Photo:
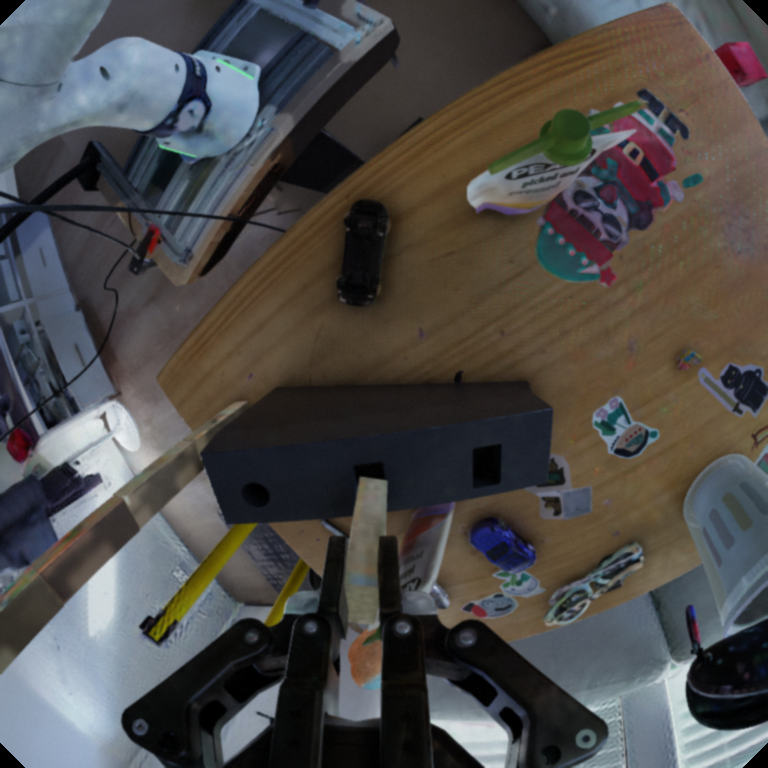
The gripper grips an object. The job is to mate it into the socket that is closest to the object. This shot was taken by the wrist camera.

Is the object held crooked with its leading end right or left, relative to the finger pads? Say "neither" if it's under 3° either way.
neither
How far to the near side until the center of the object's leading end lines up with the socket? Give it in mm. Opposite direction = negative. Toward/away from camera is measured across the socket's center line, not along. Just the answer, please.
0
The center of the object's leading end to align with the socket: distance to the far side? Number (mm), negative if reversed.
0
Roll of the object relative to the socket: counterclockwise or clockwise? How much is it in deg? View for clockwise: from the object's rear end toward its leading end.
Clockwise, 15°
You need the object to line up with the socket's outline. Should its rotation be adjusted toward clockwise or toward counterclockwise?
It should be adjusted toward counterclockwise.
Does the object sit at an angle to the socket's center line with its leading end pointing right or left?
Right
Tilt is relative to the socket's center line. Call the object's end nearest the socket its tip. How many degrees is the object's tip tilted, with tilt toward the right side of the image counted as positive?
5°
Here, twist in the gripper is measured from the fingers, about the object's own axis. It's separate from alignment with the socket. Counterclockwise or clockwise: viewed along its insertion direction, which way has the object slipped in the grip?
It has slipped clockwise in the grip.
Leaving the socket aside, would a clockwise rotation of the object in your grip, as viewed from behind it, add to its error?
Yes
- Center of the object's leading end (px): (370, 497)
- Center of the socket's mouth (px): (369, 484)
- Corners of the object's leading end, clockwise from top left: (359, 475), (387, 480), (380, 516), (354, 512)
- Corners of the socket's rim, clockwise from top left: (350, 465), (382, 461), (388, 501), (358, 505)
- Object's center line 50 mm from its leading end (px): (363, 560)
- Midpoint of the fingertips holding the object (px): (364, 551)
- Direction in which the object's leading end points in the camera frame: [0.03, -0.29, 0.96]
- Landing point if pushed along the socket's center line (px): (369, 484)
